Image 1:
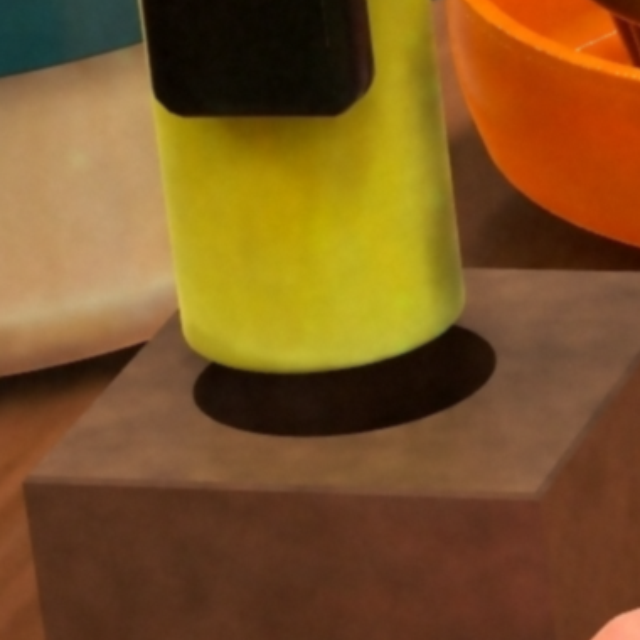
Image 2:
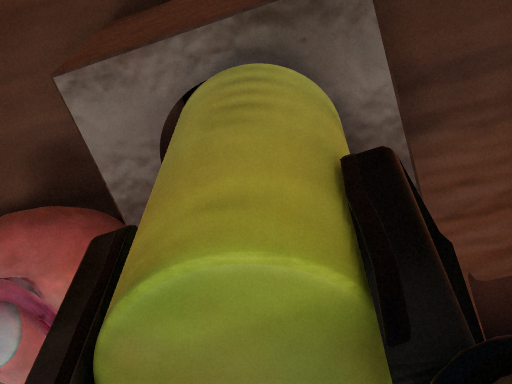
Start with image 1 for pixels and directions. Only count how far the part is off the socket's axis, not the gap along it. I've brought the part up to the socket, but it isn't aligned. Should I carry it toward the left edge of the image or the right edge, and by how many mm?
The right edge, 1 mm
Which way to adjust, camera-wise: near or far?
Near.
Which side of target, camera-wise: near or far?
Far.
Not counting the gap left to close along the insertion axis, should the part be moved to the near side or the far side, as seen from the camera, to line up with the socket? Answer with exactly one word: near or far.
near
